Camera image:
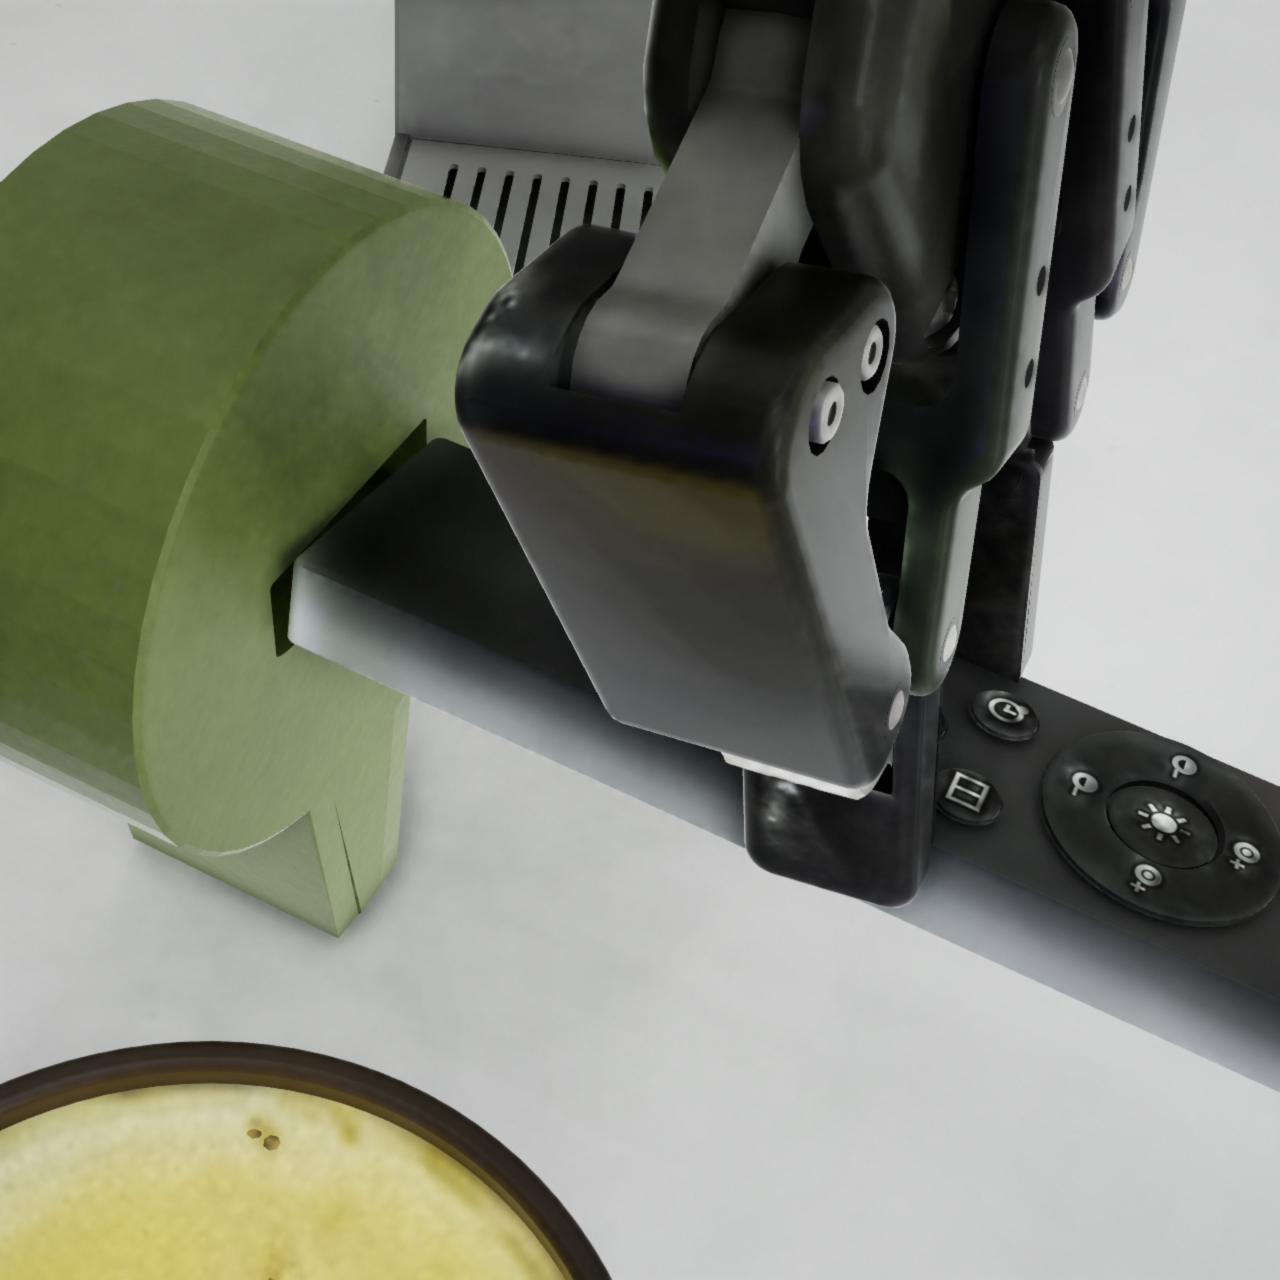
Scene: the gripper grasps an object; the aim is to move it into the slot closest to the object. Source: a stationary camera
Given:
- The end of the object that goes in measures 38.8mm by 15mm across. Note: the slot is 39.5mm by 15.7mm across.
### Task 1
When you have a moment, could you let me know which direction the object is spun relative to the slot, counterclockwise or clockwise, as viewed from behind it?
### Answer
Clockwise

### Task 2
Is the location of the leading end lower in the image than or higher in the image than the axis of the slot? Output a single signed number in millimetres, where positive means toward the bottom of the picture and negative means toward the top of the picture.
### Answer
-0.7

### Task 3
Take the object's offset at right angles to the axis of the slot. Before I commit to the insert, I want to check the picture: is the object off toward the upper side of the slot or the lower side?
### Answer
It's off toward the upper side in the picture.

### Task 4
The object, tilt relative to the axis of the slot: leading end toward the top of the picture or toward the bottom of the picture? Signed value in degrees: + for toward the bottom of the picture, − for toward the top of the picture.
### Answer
-0.7

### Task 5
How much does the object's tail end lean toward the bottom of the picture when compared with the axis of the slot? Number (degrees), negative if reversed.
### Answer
0.7

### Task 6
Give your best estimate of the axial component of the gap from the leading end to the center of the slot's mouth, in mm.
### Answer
1.8

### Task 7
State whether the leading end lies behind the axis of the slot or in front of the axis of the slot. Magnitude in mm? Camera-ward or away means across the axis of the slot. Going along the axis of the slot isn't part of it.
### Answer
1.7 mm in front

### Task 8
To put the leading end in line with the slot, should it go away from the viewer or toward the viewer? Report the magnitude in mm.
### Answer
1.7 mm away

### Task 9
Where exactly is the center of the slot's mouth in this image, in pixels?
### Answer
(353, 538)

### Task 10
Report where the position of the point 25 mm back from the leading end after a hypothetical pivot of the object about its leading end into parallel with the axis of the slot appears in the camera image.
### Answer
(520, 603)

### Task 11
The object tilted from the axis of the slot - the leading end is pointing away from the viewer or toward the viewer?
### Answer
Toward

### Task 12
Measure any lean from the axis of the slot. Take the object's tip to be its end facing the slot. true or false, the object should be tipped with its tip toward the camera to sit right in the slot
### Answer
false

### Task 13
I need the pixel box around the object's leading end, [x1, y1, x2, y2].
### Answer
[281, 432, 436, 649]

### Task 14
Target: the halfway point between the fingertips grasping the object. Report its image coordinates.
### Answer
(891, 763)

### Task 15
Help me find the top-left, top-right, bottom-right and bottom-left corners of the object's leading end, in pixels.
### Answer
(289, 561), (436, 432), (424, 515), (281, 649)

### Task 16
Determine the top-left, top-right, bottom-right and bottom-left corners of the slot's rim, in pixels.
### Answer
(426, 416), (427, 496), (277, 666), (269, 586)

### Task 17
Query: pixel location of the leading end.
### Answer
(362, 536)

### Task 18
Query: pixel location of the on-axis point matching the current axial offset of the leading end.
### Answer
(364, 543)

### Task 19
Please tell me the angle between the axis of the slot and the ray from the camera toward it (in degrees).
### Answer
66.3

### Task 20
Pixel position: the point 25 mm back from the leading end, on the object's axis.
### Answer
(520, 606)

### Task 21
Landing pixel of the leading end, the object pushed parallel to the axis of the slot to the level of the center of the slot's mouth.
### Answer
(351, 532)

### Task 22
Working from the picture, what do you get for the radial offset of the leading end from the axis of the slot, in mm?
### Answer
1.8
